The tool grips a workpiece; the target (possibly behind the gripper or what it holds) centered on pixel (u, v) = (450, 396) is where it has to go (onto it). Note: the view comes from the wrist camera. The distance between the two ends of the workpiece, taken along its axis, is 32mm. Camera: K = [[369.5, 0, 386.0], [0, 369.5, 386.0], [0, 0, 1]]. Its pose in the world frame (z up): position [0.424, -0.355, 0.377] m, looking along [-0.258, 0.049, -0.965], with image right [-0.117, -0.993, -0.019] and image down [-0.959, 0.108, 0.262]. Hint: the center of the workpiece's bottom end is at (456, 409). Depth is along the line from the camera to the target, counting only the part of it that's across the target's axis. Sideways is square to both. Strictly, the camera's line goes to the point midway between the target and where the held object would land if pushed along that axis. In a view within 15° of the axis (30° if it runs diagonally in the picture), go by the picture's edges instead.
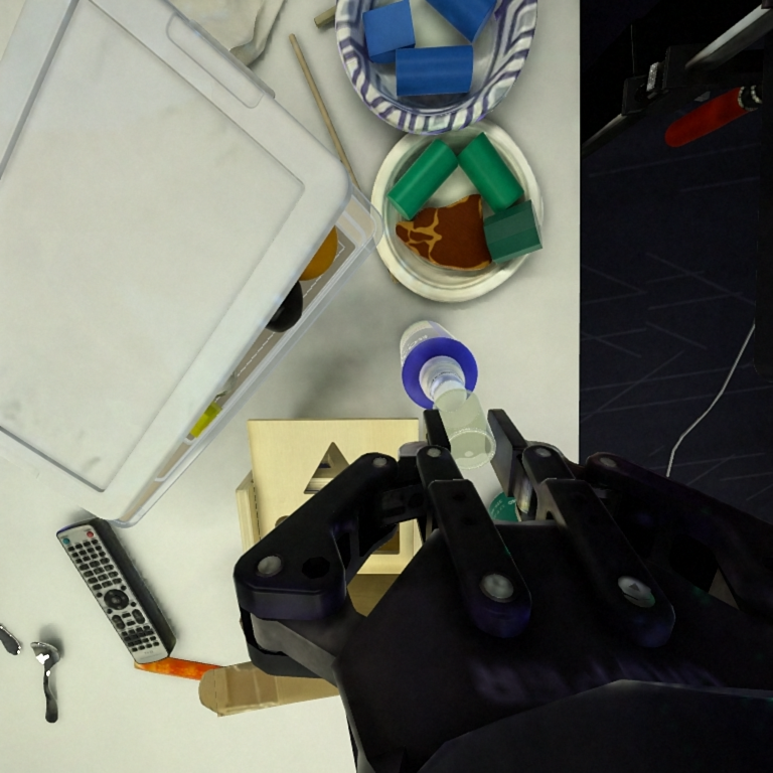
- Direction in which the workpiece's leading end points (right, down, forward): [0.00, -0.48, 0.88]
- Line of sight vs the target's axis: 18.8°
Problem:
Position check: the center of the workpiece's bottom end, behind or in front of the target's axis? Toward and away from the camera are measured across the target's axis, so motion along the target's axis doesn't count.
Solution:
Behind
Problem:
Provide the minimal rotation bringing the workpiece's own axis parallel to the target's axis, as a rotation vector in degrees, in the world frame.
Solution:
[1, 14, 0]
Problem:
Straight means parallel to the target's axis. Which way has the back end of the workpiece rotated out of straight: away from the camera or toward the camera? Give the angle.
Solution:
Away from the camera, 12.4°
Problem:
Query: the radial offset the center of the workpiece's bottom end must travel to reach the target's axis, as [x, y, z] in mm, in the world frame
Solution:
[2.1, 0.7, 0.0]
